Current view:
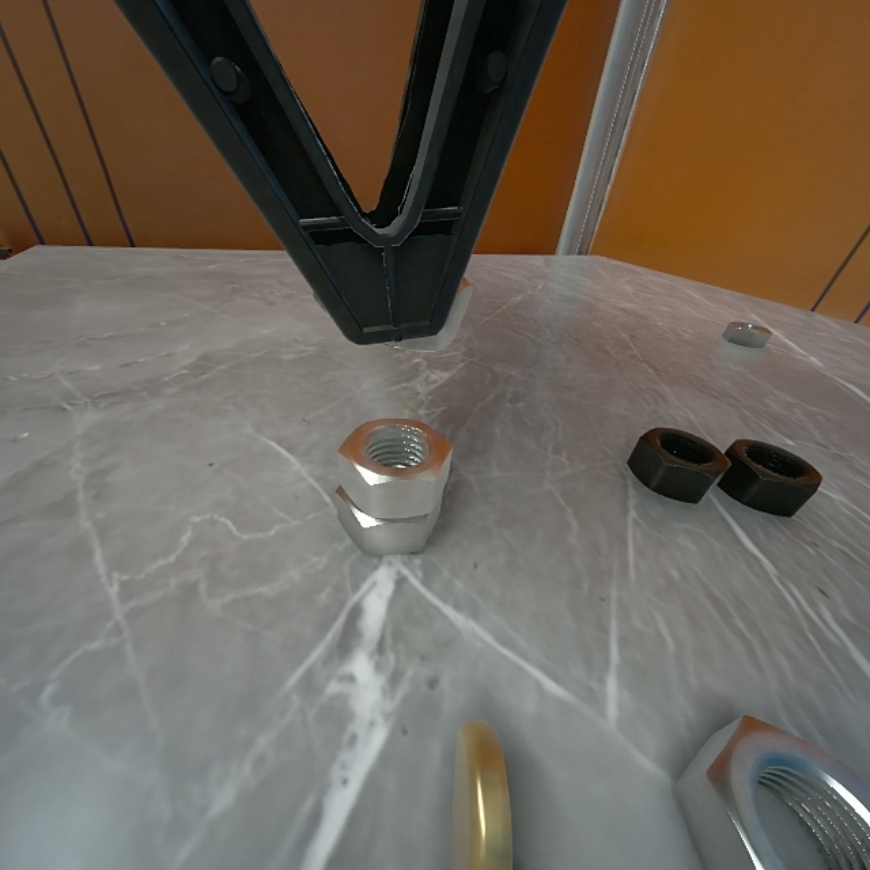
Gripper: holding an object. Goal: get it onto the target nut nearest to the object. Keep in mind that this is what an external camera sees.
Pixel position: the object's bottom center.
(387, 324)
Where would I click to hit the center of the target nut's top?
(396, 443)
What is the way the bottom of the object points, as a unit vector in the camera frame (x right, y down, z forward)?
[-0.33, 0.80, 0.50]
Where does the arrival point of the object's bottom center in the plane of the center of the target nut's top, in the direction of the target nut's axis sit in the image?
(385, 442)
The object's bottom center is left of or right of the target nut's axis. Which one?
Left
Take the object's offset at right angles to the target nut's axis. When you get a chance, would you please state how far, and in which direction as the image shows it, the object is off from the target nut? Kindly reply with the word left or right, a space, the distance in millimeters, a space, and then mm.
left 3 mm
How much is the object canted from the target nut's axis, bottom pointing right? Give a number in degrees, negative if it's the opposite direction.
-14
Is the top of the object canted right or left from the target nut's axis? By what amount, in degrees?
14 degrees right
